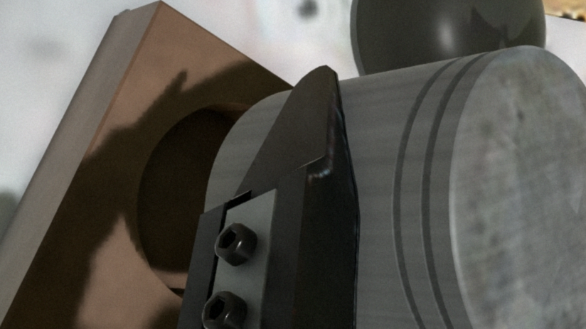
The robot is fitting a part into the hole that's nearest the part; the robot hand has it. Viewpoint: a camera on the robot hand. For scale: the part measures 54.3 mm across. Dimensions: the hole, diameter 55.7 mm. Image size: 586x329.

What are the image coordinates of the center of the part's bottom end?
(310, 219)
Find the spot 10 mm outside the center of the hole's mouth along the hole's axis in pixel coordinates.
(253, 207)
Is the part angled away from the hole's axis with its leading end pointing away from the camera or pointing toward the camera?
Toward
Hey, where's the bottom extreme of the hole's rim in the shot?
(218, 310)
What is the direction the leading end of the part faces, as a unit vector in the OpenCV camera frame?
[-0.72, 0.10, 0.69]
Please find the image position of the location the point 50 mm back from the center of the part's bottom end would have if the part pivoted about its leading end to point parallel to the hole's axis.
(502, 245)
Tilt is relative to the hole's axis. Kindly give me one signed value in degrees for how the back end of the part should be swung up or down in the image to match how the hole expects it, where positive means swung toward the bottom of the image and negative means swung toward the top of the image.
+6°
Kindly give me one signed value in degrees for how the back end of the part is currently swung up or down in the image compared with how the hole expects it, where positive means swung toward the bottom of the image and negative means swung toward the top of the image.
-6°
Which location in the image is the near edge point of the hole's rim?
(136, 192)
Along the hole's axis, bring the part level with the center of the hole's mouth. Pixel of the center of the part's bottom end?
(192, 204)
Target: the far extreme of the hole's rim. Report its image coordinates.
(316, 215)
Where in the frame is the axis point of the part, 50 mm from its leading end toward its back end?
(529, 215)
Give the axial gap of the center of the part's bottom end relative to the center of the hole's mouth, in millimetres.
52 mm
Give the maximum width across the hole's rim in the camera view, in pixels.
207 px
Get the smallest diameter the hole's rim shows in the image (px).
178 px
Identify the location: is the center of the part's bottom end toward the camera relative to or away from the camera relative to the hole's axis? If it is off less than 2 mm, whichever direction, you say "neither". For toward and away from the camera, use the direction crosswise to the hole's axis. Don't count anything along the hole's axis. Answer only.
Toward
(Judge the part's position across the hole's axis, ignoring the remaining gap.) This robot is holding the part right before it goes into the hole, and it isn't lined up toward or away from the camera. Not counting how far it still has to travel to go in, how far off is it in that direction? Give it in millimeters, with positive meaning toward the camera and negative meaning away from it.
+12 mm
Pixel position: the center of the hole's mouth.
(233, 205)
